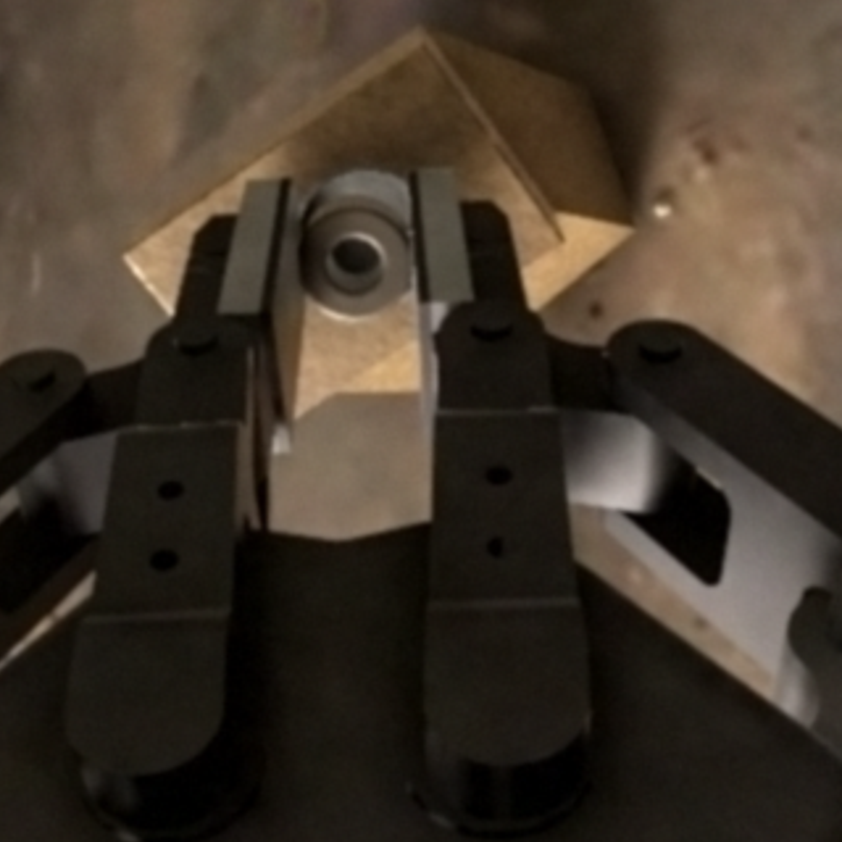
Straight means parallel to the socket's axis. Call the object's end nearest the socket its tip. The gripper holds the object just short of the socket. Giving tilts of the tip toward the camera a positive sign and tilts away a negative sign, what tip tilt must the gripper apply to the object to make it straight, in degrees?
+7.5°
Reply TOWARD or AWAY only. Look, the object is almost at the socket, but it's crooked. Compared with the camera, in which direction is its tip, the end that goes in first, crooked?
AWAY
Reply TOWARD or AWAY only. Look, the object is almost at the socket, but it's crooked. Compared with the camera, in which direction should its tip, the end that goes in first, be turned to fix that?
TOWARD
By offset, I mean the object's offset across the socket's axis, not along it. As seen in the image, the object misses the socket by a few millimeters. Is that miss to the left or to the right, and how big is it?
To the left, 1.6 mm
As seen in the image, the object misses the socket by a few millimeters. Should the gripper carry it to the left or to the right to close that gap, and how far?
To the right, 1.6 mm
